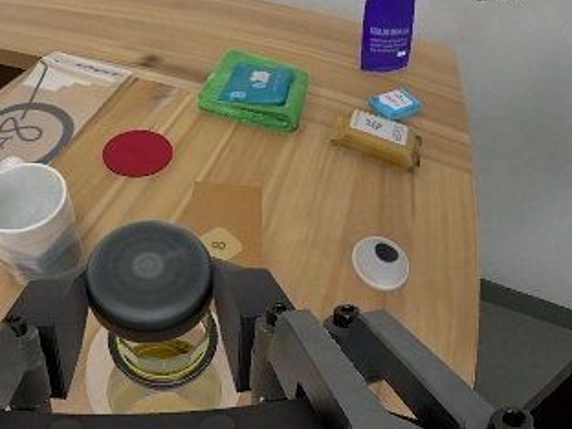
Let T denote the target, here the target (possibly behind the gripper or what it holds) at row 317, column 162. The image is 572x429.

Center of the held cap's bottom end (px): [150, 287]
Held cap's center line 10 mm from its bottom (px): [148, 270]
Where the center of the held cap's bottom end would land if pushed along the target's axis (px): [152, 313]
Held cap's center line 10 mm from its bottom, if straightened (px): [149, 271]
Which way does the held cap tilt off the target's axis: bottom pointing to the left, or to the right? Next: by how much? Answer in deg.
1° right
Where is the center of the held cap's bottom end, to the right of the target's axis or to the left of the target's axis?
Left
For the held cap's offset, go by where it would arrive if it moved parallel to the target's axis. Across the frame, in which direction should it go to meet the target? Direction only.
right
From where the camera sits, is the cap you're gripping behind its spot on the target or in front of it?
Behind
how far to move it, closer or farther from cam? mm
closer, 2 mm
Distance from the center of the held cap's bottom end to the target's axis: 4 mm
